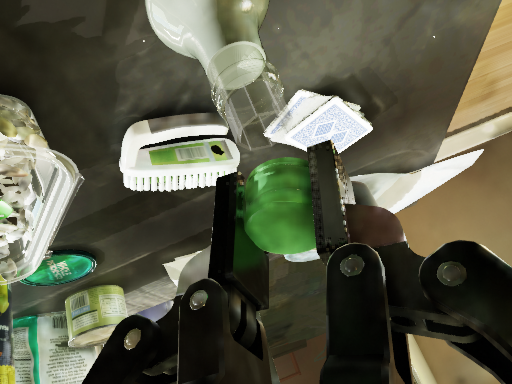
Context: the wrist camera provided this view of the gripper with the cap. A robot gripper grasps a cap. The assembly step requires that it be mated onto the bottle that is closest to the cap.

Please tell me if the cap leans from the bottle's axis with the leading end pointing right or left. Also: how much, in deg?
right, 15°
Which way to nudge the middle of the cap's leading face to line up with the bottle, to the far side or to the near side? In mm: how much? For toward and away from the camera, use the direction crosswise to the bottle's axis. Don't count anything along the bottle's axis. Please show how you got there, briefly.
Leading end at [286, 186], bottle at [264, 131]
Gap along the axis ≈ 20.5 mm
Pushed straight on, it lands at [264, 135]
Its miss has a component of 3.9 px to the far side
Scale that way ≈ 1.73 px/mm
Offset = 3.9 / 1.73 = 2.3 mm
Answer: near side, 2.3 mm
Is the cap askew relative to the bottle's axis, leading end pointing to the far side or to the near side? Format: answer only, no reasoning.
far side
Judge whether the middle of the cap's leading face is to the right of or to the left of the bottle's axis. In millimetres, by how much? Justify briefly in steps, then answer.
Leading end at [286, 186], bottle at [264, 131]
Gap along the axis ≈ 20.5 mm
Pushed straight on, it lands at [264, 135]
Its miss has a component of 1.7 px left
Scale that way ≈ 3.03 px/mm
Offset = 1.7 / 3.03 = 0.6 mm
Answer: left, 0.6 mm
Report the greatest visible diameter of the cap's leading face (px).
81 px
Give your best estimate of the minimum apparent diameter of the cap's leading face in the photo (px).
55 px
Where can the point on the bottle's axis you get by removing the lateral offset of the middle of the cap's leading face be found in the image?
[286, 182]
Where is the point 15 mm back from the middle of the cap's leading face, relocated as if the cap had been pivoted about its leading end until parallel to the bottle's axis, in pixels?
[304, 227]
